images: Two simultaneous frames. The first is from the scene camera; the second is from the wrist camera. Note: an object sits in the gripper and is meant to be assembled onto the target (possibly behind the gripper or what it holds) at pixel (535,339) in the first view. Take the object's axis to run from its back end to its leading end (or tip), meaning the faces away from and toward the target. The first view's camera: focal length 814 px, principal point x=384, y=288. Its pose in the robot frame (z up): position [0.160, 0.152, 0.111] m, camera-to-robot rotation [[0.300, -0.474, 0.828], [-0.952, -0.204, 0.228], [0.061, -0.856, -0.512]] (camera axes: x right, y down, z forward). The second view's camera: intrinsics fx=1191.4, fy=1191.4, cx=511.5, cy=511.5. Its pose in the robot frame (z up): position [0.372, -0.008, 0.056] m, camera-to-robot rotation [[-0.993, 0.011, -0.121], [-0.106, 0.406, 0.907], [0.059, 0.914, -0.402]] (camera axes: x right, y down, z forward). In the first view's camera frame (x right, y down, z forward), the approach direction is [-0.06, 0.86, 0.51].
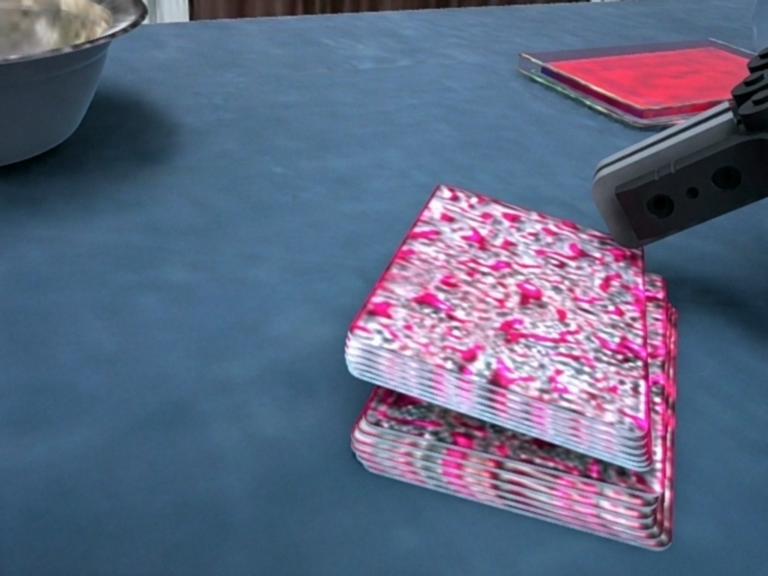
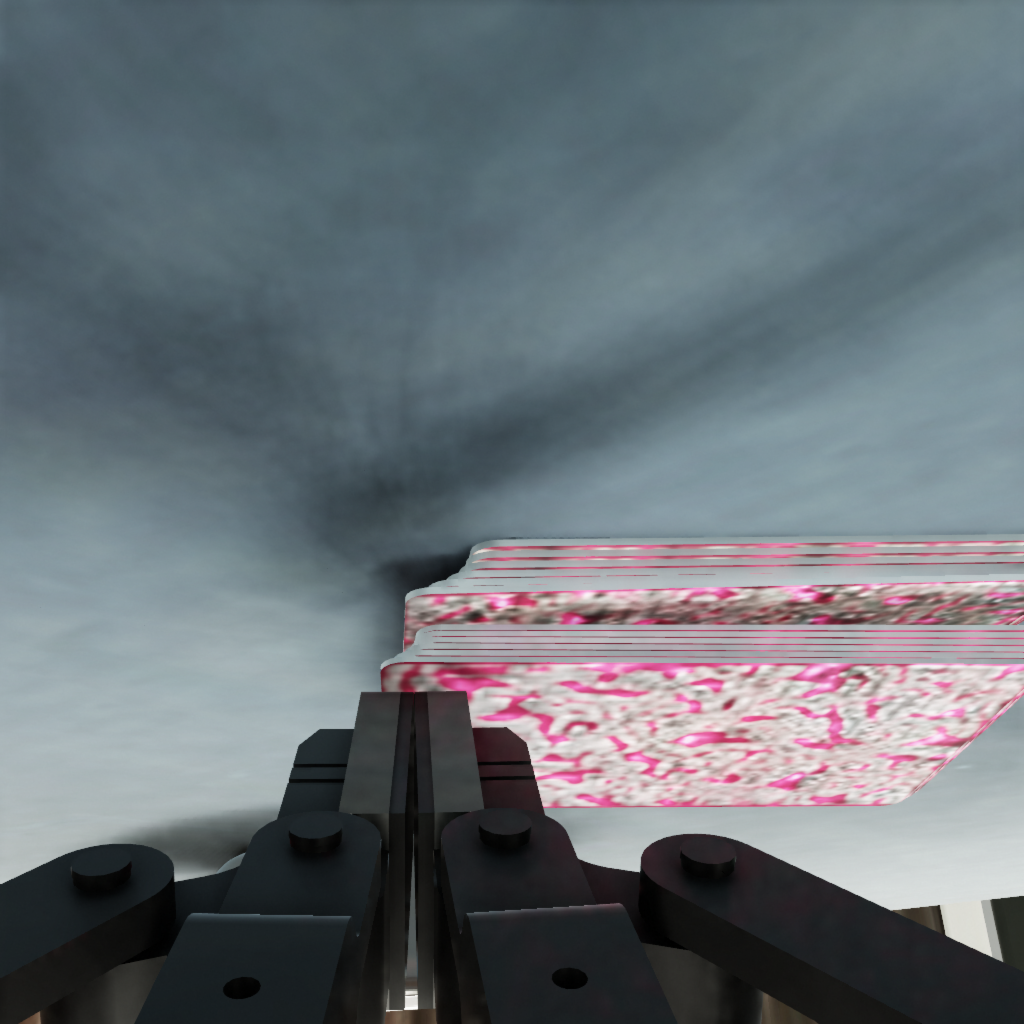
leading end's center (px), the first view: x=519, y=309
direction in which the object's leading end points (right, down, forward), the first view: [-0.20, 0.84, 0.50]
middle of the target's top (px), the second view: x=705, y=654
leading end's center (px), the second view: x=707, y=712
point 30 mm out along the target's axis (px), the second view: x=732, y=862
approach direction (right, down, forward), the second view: [-0.06, -0.91, 0.40]
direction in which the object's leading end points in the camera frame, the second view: [-0.03, -0.85, 0.53]
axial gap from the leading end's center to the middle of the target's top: 7.5 mm
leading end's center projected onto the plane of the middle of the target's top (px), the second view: x=701, y=664
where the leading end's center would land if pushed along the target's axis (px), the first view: x=514, y=336
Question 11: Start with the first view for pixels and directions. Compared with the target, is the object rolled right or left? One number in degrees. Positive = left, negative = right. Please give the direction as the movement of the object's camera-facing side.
-2
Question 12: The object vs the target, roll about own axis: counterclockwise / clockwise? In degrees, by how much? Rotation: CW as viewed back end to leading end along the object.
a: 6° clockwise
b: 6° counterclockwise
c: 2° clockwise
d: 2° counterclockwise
d
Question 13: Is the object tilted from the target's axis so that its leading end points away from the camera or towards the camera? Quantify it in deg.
2° towards
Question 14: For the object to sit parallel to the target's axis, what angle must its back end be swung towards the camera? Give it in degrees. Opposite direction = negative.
2
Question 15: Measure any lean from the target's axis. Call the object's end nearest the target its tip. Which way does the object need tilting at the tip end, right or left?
Right
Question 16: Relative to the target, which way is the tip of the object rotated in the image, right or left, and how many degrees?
Left, 8 degrees
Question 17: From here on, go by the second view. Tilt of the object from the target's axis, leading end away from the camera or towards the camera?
away
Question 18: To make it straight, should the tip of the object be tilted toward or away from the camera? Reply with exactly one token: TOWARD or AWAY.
TOWARD
